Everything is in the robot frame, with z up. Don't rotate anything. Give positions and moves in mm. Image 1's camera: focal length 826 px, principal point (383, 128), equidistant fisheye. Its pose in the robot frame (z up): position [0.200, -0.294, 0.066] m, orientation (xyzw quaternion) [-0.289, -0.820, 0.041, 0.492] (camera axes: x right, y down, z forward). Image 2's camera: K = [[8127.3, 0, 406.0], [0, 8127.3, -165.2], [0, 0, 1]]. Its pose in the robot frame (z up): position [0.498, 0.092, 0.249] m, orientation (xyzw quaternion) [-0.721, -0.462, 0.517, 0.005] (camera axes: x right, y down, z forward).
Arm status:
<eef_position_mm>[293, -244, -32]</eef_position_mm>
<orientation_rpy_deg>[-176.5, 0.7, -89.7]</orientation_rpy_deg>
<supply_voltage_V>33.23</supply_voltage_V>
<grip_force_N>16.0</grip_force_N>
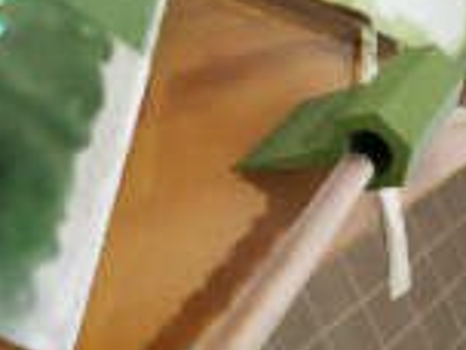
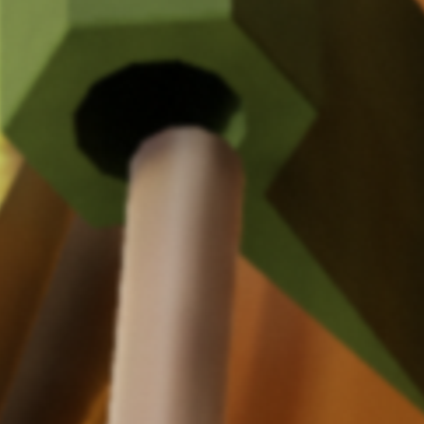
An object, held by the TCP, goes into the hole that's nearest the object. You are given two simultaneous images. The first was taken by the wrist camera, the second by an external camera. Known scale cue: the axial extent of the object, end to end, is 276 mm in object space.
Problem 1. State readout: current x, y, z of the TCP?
[293, -244, -32]

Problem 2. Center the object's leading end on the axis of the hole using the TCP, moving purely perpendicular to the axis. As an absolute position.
[293, -245, -30]

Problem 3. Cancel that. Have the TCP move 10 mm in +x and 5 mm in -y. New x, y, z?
[303, -249, -32]
